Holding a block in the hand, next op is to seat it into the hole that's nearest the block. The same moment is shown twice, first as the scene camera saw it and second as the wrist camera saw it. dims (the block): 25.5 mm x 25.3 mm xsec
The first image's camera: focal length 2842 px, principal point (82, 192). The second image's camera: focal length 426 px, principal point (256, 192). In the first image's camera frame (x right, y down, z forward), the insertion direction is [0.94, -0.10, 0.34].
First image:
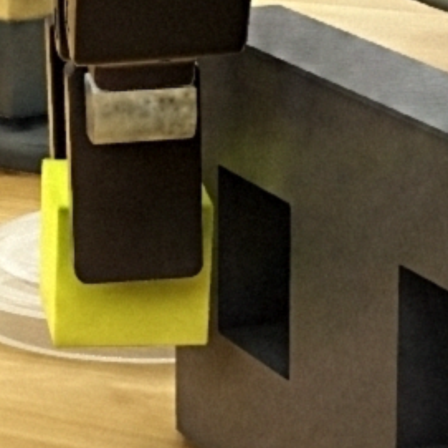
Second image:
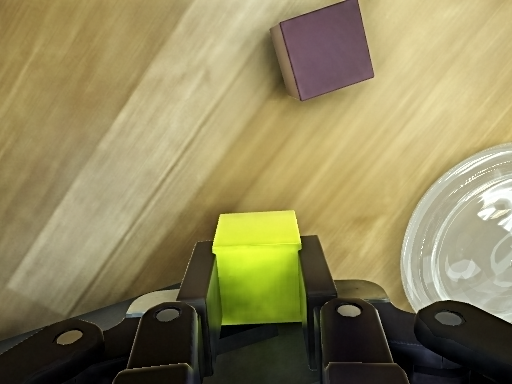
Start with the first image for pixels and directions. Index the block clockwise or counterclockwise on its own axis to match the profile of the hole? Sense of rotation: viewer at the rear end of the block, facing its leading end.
Counterclockwise
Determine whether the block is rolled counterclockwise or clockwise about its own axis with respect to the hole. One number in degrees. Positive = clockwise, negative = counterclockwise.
6
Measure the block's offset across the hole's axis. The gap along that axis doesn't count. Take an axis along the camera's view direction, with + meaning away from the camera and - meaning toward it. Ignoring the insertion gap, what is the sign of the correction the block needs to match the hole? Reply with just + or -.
-
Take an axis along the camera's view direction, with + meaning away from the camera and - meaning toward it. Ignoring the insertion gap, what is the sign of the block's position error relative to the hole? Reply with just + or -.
+
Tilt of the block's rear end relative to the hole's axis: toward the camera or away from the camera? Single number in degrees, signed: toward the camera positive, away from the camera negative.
-13
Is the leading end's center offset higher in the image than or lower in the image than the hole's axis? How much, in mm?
Higher, 5 mm
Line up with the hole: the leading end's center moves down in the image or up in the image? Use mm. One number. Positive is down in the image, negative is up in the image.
5
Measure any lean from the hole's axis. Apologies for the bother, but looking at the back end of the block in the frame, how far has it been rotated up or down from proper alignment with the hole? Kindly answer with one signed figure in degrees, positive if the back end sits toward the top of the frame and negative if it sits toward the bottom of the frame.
+5°
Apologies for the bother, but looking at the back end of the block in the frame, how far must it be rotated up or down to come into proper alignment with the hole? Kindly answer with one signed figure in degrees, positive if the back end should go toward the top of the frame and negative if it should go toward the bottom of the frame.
-5°
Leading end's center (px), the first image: (199, 249)
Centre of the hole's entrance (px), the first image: (252, 270)
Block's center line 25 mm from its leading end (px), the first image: (56, 251)
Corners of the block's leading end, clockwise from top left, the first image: (191, 155), (214, 205), (207, 345), (185, 291)
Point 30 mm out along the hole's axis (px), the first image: (88, 289)
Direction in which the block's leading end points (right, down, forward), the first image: [0.99, -0.01, 0.12]
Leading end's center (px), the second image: (261, 300)
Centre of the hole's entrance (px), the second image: (230, 321)
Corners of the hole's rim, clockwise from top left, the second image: (189, 310), (267, 284), (279, 335), (183, 366)
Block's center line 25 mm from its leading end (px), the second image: (257, 231)
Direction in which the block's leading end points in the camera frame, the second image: [0.06, 0.94, 0.33]
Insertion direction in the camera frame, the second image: [0.30, 0.90, 0.31]
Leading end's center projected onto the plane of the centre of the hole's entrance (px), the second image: (265, 311)
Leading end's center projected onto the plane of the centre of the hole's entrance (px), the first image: (223, 246)
